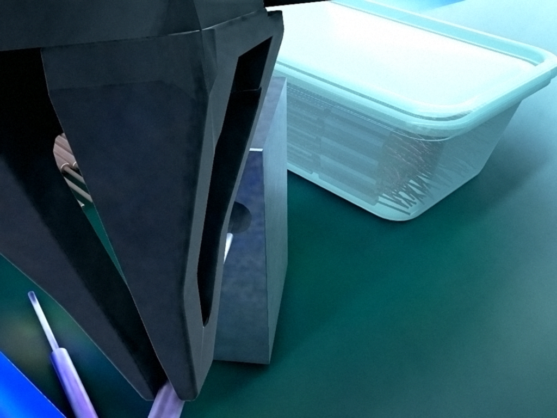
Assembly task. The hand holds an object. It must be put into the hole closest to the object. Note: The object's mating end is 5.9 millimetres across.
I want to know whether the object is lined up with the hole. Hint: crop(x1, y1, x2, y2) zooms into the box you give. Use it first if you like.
crop(180, 180, 280, 280)
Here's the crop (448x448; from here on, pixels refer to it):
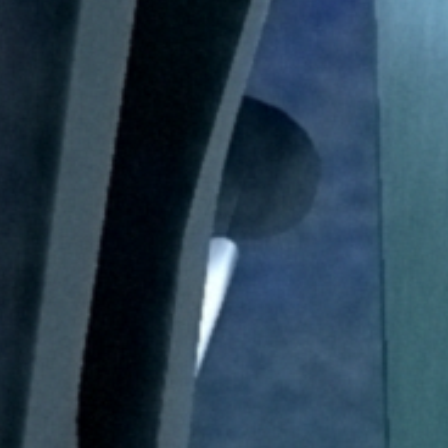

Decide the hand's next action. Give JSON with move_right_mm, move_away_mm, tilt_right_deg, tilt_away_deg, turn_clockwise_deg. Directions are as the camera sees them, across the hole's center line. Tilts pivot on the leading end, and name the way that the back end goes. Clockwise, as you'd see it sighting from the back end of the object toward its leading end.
{"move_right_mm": -0.8, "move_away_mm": -1.6, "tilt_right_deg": 1, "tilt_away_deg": 2, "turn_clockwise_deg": 0}

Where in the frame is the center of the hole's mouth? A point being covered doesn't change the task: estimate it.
[236, 168]

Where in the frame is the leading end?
[222, 248]

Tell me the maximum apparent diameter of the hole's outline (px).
173

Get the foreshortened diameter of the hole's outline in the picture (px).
140

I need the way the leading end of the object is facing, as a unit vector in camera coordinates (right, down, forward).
[0.12, -0.51, 0.85]

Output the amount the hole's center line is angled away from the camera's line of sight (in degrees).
35

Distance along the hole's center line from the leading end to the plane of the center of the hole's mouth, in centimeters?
0.7 cm

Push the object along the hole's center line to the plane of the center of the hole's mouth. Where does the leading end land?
[242, 189]
